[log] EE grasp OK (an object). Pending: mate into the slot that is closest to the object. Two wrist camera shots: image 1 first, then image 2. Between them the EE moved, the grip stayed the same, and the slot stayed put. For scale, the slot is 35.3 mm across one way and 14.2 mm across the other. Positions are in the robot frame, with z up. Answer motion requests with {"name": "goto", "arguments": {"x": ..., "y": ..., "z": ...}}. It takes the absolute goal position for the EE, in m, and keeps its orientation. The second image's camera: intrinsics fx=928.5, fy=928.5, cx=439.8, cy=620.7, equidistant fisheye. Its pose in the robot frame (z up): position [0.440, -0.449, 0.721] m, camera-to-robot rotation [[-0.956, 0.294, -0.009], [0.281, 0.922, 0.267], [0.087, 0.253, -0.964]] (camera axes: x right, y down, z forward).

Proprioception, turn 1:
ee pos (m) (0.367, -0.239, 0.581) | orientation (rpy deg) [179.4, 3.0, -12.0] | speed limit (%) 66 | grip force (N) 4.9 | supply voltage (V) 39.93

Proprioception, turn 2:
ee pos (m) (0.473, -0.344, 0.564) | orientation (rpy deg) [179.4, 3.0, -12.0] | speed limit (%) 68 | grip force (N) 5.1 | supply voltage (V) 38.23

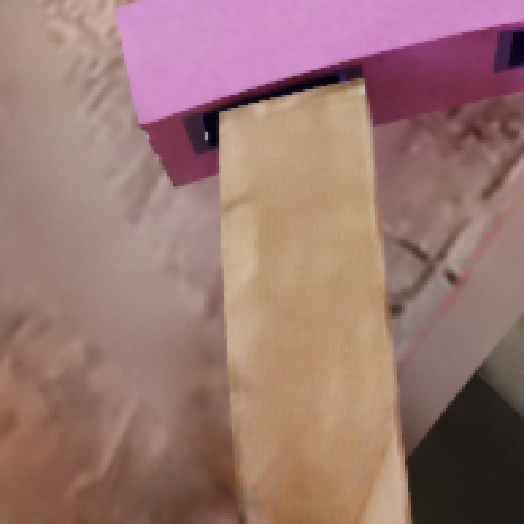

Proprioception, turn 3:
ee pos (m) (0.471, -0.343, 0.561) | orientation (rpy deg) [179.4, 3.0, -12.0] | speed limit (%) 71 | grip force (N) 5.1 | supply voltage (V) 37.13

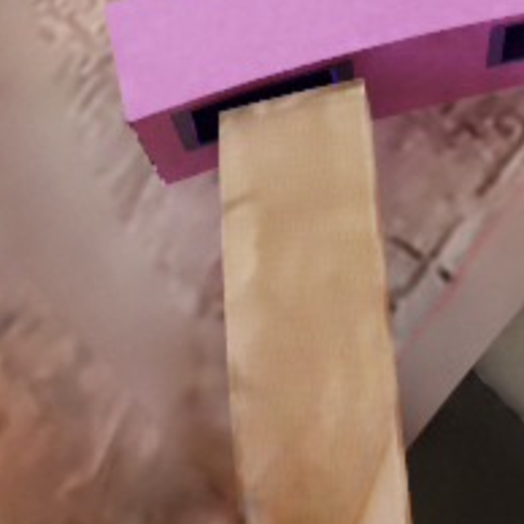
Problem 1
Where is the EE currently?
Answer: (0.471, -0.343, 0.561)

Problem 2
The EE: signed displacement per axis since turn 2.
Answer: (-0.002, 0.001, -0.003)

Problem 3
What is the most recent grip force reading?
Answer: 5.1 N
